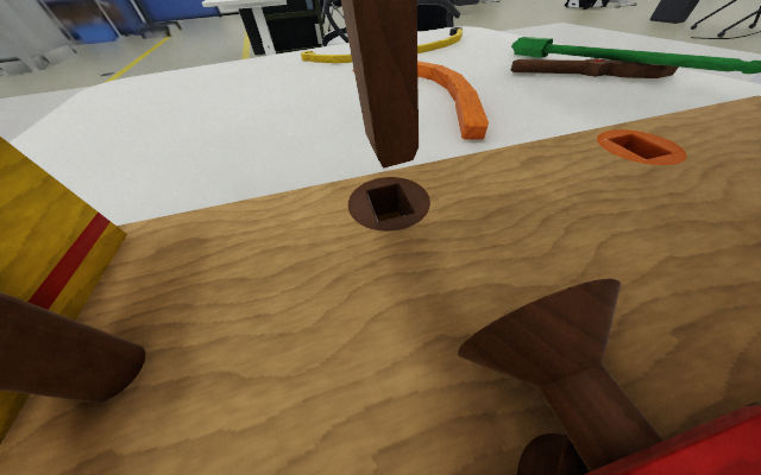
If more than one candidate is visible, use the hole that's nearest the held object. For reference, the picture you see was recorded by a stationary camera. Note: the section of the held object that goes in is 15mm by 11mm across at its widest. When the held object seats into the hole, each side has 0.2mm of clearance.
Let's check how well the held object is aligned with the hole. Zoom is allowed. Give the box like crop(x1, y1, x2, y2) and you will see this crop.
crop(220, 0, 520, 300)
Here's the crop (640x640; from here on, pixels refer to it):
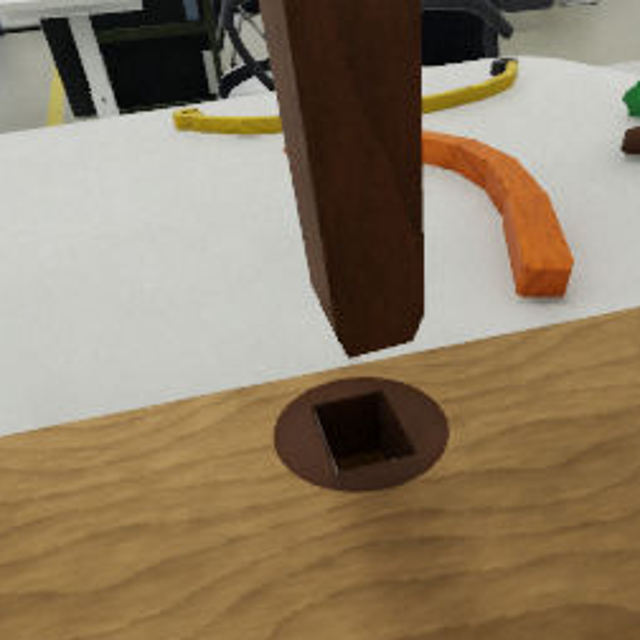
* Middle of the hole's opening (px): [360, 428]
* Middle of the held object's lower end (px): [367, 327]
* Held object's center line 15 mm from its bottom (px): [354, 205]
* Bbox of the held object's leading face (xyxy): [322, 297, 418, 362]
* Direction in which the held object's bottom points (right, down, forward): [0.13, 0.65, 0.75]
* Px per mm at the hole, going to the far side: 4.1
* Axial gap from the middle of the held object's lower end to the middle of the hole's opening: 17.3 mm
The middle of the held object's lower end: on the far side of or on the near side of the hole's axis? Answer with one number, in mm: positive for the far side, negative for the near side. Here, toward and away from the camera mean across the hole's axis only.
0.2
